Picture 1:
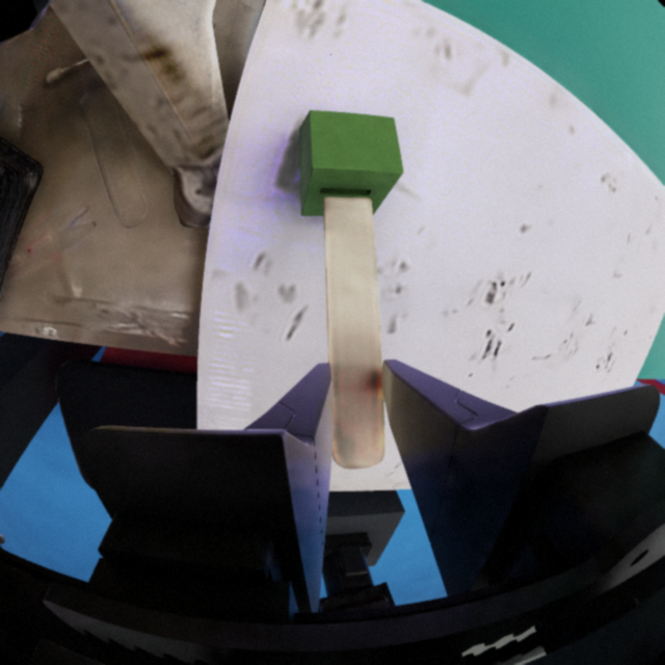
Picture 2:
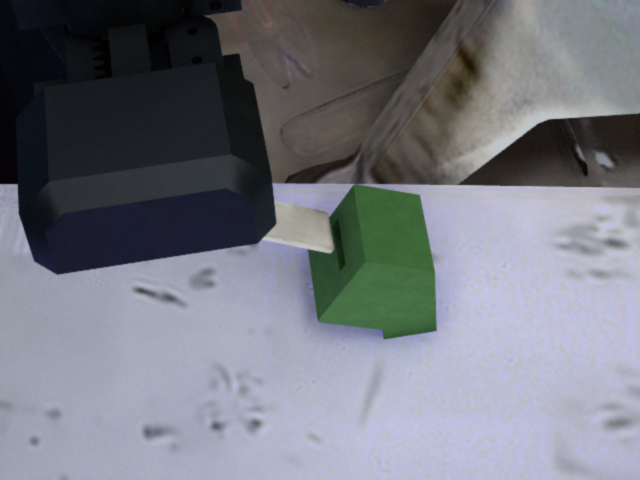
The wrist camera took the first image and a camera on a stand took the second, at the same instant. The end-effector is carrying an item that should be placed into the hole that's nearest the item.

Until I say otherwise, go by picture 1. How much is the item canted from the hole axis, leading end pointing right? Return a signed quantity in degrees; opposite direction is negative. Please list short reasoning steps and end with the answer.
Leading end at (347, 198)
50 mm back along its center line: (354, 331)
If it were straight, that would be at (357, 331)
The difference has a component of 2.7 px left
At about 2.96 px/mm, that's 2.7 / 2.96 = 0.9 mm
Its tail end leans asin(0.9 / 50) = 1° that way, so its leading end points right
Answer: 1
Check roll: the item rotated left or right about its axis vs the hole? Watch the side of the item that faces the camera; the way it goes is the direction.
Left
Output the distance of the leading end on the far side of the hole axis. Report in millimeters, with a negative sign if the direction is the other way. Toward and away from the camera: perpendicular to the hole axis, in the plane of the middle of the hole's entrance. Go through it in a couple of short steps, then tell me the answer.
Picture 1: leading end at (347, 198), hole at (345, 191)
Picture 2: leading end at (330, 232), hole at (339, 244)
Let g be the gap along the axis, d the offset away from picture 1's camera, and s the offset to the right in picture 1
s ≈ 0.4 mm
In picture 1 it looks 2.6 mm out along the axis: 0.88 g + 0.47 d = 2.6
In picture 2 it looks -3.7 mm across the axis (down is positive): 0.77 d + 0.63 s = -3.7
Solving: g = 5.7 mm, d = -5.1 mm
Answer: -5.1
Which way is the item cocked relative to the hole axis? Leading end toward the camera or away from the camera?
Away
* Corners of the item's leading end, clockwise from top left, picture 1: (323, 196), (371, 197), (370, 200), (323, 199)
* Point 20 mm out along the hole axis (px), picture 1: (349, 238)
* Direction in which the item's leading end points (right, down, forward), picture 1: [-0.04, -0.99, 0.14]
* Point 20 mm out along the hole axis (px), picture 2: (288, 237)
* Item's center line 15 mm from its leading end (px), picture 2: (292, 225)
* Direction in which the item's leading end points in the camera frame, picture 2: [0.89, 0.18, 0.42]
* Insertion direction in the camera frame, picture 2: [0.91, 0.13, 0.40]
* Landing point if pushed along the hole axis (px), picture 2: (344, 235)
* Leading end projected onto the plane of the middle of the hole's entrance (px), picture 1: (346, 185)
